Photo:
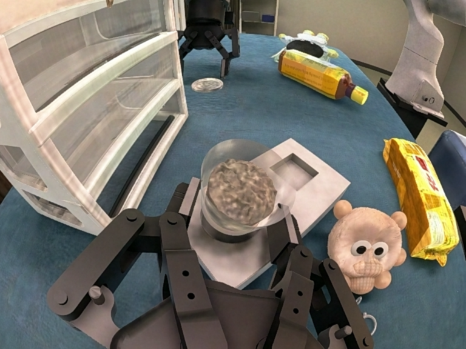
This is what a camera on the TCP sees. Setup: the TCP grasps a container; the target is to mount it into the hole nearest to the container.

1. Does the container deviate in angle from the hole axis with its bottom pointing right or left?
Left

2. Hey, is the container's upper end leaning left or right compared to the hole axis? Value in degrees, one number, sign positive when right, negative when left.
16

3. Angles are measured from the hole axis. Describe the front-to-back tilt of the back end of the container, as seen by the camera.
Leaning toward the camera

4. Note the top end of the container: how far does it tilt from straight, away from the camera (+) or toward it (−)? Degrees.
-8°

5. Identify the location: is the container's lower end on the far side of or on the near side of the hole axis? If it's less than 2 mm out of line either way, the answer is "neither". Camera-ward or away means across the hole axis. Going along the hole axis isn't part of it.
neither
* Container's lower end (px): [232, 205]
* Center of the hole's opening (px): [232, 213]
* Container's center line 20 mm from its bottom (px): [240, 193]
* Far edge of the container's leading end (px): [233, 178]
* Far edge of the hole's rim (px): [232, 188]
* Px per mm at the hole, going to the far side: 1.1
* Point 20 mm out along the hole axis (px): [232, 199]
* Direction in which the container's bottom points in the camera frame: [-0.28, 0.52, 0.80]
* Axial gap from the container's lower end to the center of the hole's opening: 12.9 mm
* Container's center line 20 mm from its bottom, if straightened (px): [232, 189]
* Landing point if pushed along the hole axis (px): [232, 214]
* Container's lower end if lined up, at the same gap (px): [232, 205]
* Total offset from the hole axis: 0.3 mm
